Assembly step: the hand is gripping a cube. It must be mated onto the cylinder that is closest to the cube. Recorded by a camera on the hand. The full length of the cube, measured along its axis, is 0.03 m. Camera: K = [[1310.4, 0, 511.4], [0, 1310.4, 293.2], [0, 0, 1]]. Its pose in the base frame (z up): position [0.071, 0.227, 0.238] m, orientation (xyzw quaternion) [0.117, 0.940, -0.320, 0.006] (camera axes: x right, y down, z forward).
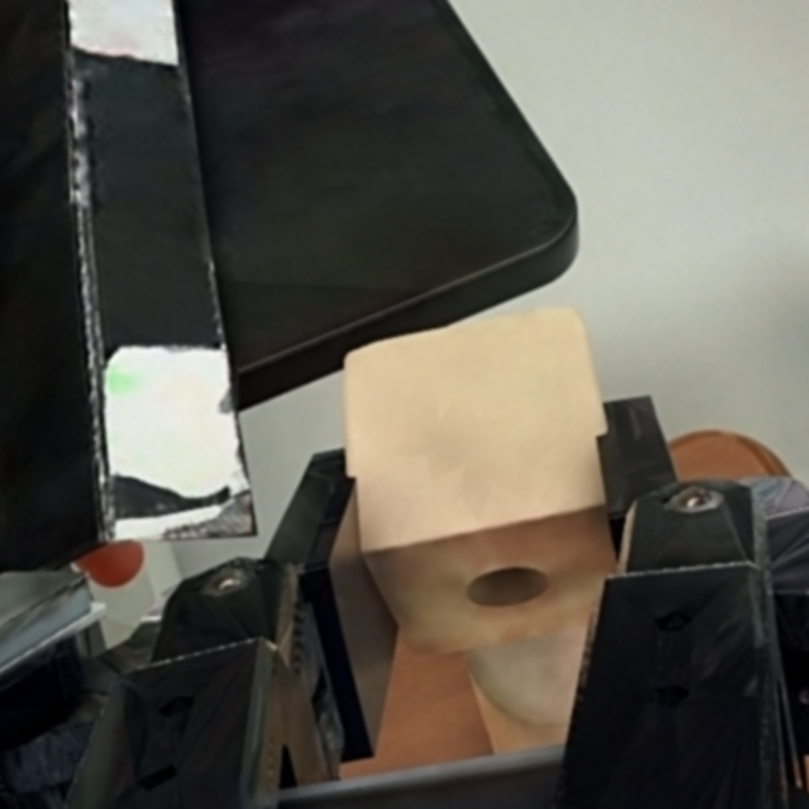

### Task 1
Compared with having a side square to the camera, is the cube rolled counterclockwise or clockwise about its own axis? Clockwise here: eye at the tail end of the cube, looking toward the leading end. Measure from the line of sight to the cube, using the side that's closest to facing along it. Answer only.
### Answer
Clockwise
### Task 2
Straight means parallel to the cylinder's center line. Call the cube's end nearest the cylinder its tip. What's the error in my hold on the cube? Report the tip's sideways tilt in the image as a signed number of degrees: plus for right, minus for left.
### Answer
4°
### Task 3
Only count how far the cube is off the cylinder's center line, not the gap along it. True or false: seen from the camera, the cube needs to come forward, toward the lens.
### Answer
True
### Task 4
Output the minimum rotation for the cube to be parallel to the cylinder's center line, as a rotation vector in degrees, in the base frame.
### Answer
[-1, -4, 0]
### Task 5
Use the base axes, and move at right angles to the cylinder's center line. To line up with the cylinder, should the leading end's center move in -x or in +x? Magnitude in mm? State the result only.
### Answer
-x, 4.2 mm
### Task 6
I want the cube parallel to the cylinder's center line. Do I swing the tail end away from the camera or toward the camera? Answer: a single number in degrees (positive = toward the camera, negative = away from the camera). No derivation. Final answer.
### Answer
1
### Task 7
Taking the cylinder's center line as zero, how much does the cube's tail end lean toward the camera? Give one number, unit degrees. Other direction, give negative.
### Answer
-1
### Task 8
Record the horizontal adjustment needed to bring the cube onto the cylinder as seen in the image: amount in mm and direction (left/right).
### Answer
4.4 mm right
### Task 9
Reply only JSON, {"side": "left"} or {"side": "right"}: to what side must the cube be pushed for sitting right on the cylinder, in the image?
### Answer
{"side": "right"}
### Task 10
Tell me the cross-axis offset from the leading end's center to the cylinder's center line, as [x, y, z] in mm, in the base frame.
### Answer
[-4.2, 3.4, 0.0]
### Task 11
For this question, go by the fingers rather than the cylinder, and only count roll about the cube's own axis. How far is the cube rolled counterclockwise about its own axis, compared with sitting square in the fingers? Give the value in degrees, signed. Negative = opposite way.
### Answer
1
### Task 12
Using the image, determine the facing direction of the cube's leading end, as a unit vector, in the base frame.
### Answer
[-0.07, 0.02, -1.00]
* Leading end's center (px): (513, 539)
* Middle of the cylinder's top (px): (560, 626)
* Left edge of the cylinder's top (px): (459, 643)
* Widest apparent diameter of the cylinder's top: 202 px
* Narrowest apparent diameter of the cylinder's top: 191 px
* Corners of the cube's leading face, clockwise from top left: (394, 470), (606, 428), (645, 617), (410, 661)
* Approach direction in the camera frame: [0.09, 0.60, 0.80]
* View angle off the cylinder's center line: 23 degrees
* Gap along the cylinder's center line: 23.1 mm
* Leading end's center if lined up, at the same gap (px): (550, 555)
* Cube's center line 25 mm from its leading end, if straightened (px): (494, 442)
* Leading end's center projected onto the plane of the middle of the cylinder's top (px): (526, 611)
